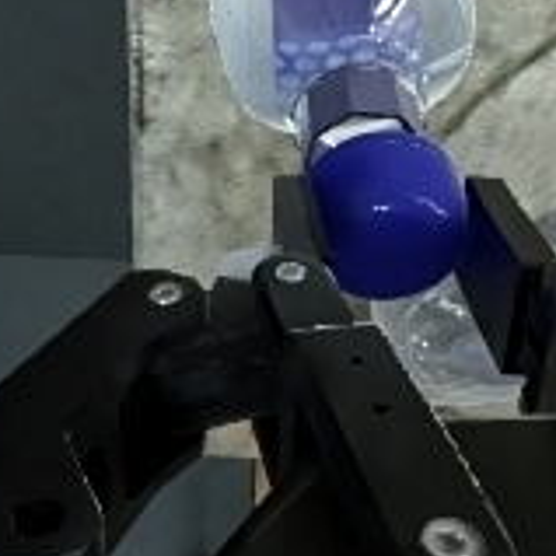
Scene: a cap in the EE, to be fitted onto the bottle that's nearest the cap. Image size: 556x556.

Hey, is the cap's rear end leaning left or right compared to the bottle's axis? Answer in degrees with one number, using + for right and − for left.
1
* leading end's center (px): [377, 185]
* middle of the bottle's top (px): [364, 159]
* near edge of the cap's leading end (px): [368, 127]
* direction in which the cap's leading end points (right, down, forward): [-0.01, -0.72, 0.70]
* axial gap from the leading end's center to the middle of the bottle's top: 8.5 mm
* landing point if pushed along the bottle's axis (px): [373, 158]
